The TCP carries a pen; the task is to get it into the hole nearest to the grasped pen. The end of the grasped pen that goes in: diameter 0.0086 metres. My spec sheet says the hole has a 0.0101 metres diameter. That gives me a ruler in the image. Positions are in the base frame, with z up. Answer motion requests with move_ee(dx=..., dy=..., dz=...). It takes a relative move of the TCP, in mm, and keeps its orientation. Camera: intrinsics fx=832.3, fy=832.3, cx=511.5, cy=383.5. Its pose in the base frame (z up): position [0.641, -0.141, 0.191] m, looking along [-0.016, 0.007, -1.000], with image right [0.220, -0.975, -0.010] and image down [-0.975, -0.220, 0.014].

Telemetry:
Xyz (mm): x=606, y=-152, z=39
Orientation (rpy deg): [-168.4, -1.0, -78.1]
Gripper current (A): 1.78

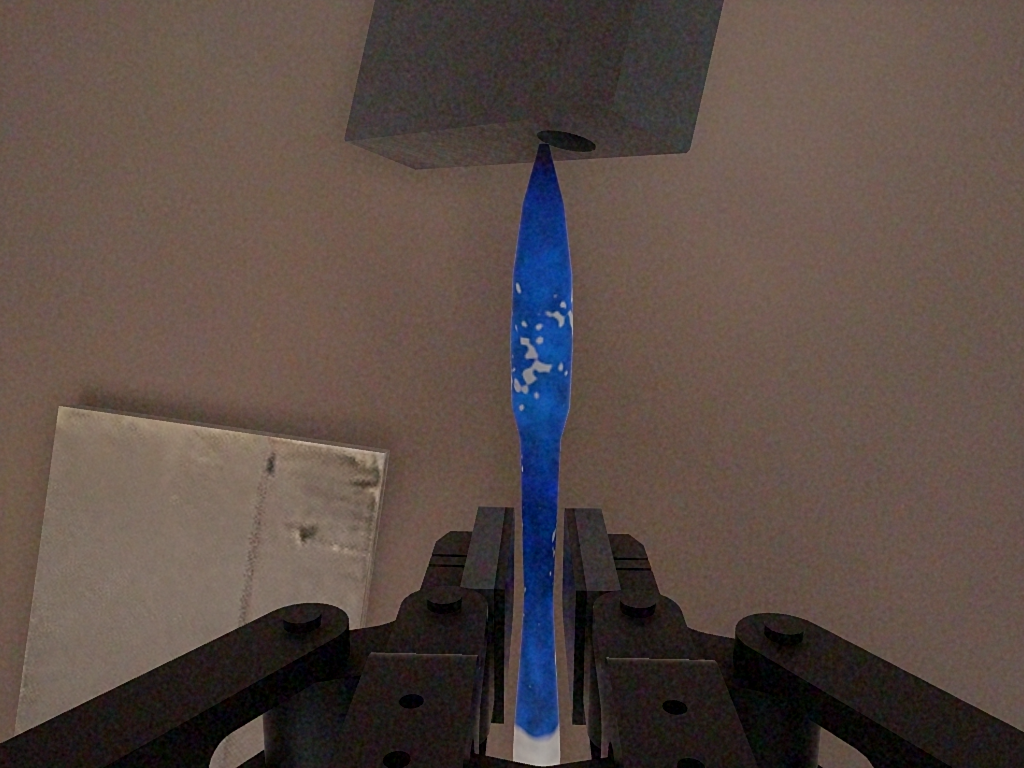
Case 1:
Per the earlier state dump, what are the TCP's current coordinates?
x=606, y=-152, z=39
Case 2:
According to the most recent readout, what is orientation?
[-168.4, -1.0, -78.1]
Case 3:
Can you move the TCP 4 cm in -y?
move_ee(dx=0, dy=-40, dz=0)
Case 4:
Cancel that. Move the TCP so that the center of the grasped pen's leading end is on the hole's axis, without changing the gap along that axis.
move_ee(dx=0, dy=-4, dz=2)
